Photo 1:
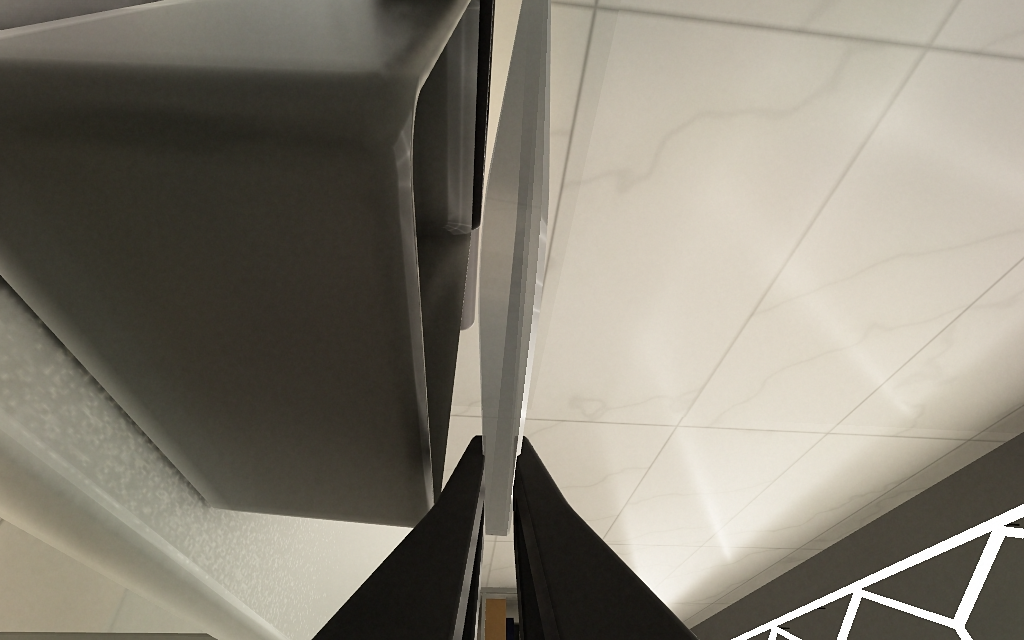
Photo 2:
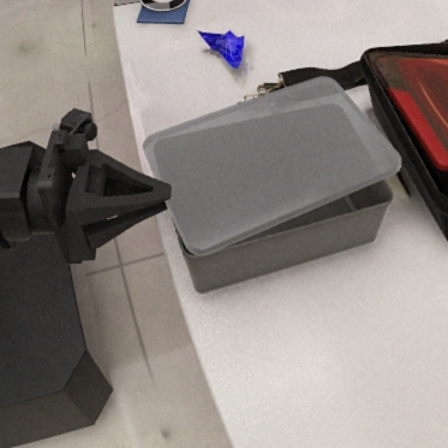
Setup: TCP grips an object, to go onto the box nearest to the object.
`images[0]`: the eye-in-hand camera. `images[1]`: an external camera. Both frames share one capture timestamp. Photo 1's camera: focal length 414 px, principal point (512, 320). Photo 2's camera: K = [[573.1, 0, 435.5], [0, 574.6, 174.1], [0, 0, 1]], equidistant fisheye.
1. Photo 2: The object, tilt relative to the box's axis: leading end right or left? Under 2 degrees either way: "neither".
right
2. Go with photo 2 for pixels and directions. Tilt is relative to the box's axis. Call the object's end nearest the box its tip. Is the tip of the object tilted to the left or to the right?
The tip is tilted to the right.
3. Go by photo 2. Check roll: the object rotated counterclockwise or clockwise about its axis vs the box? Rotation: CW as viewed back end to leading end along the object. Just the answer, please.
counterclockwise
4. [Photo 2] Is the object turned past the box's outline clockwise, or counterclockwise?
counterclockwise
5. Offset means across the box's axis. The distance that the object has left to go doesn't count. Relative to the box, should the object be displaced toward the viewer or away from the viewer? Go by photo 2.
Away from the viewer
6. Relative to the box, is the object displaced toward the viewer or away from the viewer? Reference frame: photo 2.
Toward the viewer
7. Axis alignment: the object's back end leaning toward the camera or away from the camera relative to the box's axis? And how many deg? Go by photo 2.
1 degree away
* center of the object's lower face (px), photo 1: (510, 223)
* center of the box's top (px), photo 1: (461, 215)
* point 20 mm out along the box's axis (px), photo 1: (510, 219)
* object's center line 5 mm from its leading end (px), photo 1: (523, 224)
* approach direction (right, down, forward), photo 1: [-1.00, -0.06, -0.07]
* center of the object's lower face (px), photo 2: (268, 156)
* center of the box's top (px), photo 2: (270, 170)
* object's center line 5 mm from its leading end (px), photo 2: (268, 152)
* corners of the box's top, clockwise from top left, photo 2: (150, 140), (338, 101), (398, 200), (184, 260)
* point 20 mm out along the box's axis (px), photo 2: (270, 155)
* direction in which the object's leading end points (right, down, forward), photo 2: [-0.16, 0.67, 0.72]
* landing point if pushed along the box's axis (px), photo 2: (268, 171)
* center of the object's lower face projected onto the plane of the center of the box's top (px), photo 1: (461, 219)
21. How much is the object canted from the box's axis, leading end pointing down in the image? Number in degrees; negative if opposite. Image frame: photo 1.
1
